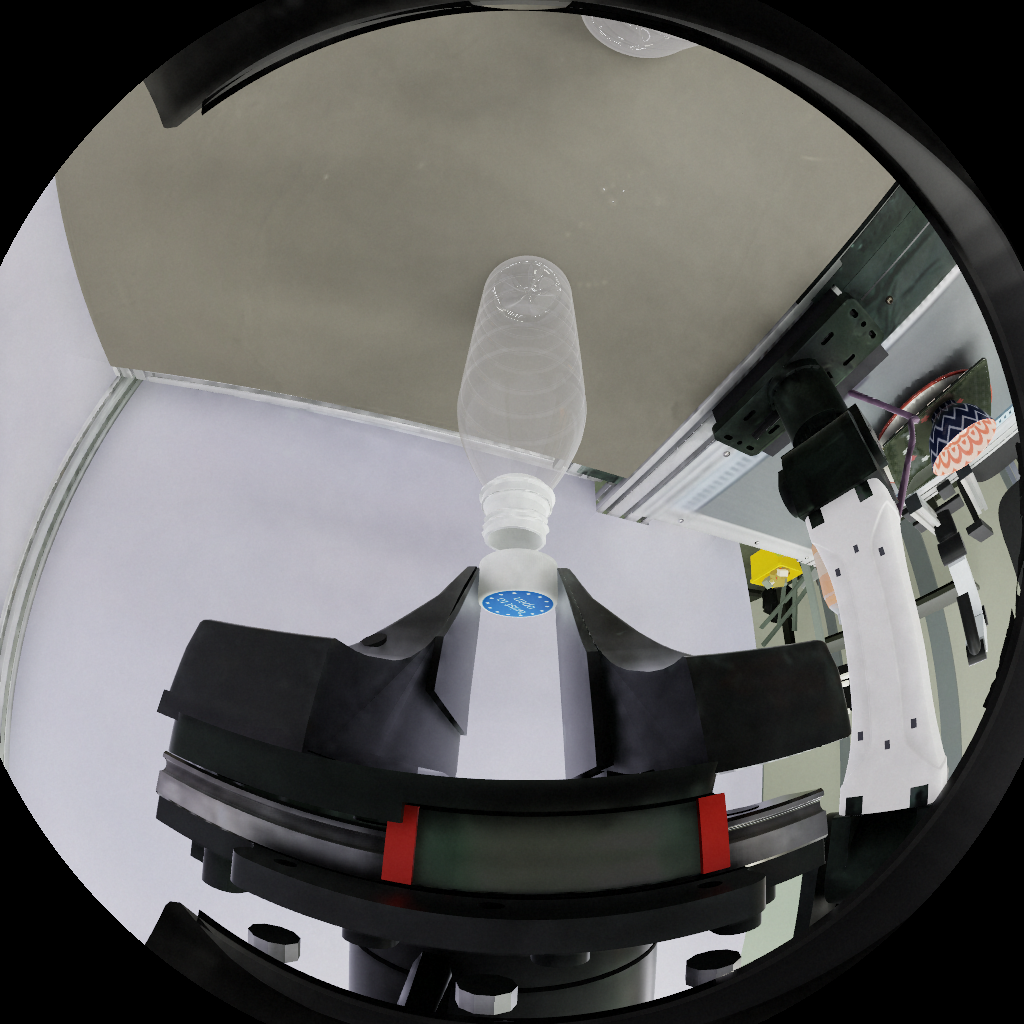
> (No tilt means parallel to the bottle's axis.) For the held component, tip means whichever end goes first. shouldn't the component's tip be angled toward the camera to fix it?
yes

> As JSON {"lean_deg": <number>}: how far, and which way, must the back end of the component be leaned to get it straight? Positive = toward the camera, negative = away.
{"lean_deg": -4.6}

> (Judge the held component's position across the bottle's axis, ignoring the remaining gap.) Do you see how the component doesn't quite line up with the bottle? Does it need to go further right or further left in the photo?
It needs to go further left.

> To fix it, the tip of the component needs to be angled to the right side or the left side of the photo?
It needs to be angled to the right side.
